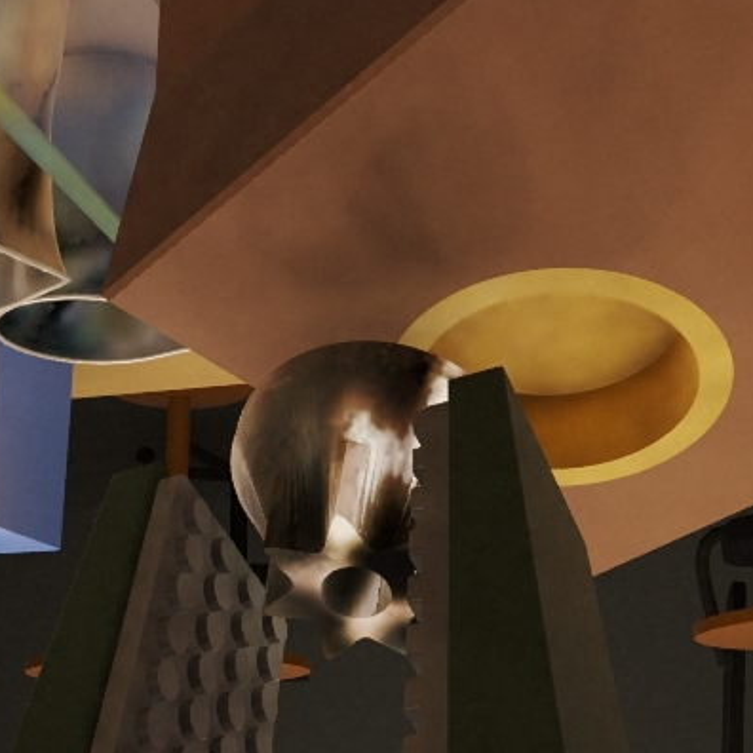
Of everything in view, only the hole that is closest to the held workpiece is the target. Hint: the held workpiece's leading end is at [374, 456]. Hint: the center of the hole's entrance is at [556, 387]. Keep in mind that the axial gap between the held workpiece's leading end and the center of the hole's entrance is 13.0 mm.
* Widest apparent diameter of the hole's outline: 283 px
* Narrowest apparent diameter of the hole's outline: 176 px
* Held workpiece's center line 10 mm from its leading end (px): [364, 527]
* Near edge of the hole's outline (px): [563, 292]
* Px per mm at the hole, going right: 9.6
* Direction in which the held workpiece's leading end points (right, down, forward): [0.11, -0.52, 0.85]
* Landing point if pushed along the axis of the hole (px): [380, 354]
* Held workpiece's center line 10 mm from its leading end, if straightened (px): [369, 546]
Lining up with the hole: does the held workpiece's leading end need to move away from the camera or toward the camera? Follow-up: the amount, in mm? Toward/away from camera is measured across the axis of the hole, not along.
Away, 5.5 mm
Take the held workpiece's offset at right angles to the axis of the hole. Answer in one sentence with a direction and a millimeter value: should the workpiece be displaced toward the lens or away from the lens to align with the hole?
It should be displaced 5.5 mm away from the lens.
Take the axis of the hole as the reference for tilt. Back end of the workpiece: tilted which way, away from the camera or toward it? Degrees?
Toward the camera, 15°
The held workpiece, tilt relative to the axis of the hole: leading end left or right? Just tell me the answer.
Right
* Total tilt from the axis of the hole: 15°
